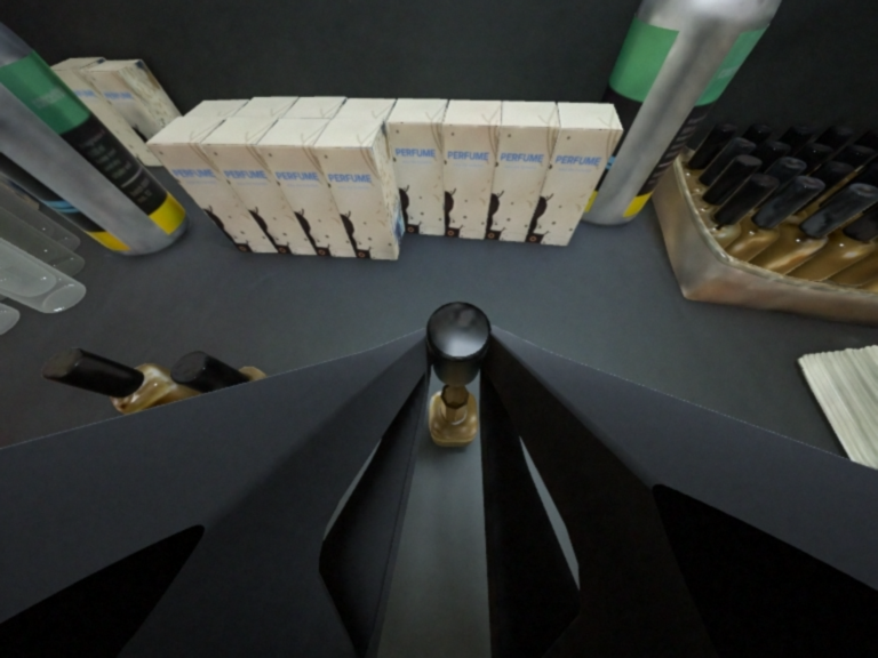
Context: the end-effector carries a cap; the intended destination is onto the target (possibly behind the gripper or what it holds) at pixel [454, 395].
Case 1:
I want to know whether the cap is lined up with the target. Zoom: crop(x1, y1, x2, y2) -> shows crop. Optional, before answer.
crop(360, 300, 550, 490)
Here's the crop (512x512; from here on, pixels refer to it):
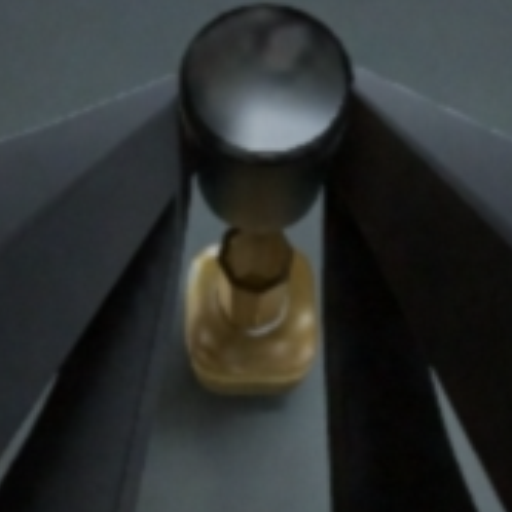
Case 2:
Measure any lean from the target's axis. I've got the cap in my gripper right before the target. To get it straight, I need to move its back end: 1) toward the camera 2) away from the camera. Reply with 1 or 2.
2
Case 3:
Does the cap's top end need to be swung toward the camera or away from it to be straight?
The top end needs to be swung away from the camera.
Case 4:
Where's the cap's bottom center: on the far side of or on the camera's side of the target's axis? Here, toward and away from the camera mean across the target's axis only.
Far side
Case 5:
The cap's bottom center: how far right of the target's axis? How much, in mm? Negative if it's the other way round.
0
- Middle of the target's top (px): (255, 255)
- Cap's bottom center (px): (259, 172)
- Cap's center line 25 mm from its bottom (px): (264, 96)
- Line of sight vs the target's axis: 17°
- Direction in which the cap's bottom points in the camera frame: [0.04, 0.41, 0.91]
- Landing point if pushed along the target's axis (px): (255, 234)
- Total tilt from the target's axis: 7°
